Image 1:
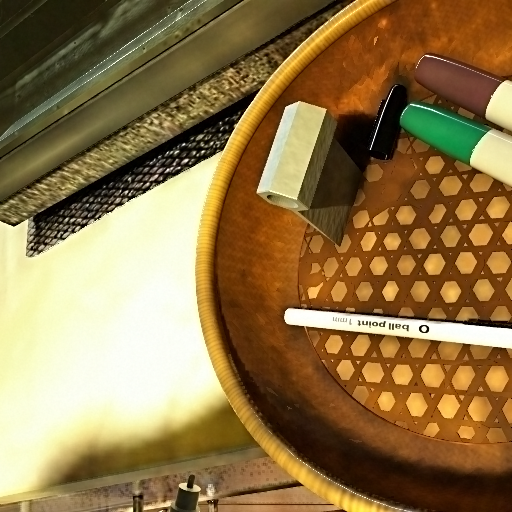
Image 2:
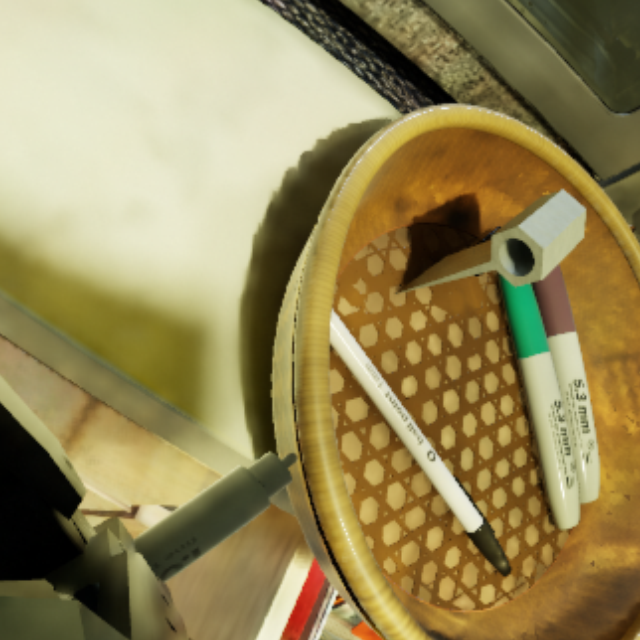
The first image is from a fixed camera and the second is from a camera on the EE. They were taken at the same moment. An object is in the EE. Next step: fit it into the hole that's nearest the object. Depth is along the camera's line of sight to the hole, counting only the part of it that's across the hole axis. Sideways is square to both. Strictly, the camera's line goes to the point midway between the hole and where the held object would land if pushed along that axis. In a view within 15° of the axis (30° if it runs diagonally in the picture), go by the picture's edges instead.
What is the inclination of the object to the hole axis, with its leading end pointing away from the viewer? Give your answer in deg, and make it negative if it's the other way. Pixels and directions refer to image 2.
-8.4
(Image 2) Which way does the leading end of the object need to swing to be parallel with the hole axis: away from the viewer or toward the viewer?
away
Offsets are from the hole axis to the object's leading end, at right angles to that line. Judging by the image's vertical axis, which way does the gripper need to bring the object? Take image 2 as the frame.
Up
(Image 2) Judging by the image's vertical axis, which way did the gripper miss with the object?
Down
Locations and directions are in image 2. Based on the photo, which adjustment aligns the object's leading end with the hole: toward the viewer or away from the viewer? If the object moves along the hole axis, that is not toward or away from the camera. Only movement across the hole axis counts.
away
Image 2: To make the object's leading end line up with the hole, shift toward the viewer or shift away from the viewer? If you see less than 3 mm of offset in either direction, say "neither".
neither
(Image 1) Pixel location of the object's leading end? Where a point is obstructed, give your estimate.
(192, 474)
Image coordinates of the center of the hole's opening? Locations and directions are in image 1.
(282, 201)
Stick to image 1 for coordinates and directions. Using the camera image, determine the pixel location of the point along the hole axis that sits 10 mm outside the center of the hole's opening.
(275, 222)
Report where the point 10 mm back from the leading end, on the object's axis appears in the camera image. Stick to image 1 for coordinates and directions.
(187, 498)
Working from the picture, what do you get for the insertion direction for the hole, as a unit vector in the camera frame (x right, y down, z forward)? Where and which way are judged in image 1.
[0.32, -0.94, 0.14]
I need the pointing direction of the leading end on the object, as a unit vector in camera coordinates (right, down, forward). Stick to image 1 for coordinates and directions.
[0.22, -0.98, 0.04]
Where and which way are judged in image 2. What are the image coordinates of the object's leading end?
(296, 455)
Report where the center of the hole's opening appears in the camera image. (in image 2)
(516, 257)
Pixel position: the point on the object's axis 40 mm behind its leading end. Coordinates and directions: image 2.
(159, 550)
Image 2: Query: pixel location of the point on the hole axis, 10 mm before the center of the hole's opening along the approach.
(504, 268)
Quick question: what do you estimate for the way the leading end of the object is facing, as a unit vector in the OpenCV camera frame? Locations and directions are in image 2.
[0.79, -0.45, 0.41]
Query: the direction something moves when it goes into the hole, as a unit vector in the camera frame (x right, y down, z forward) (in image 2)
[0.74, -0.40, 0.54]
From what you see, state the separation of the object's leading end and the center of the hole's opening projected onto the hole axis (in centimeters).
12.03 cm
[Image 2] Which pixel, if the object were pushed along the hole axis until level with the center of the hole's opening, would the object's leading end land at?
(526, 262)
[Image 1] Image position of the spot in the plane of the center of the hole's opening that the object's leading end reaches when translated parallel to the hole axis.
(284, 199)
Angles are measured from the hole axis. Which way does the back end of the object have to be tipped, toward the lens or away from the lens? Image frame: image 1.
Toward the lens
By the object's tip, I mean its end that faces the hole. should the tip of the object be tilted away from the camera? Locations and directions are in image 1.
yes
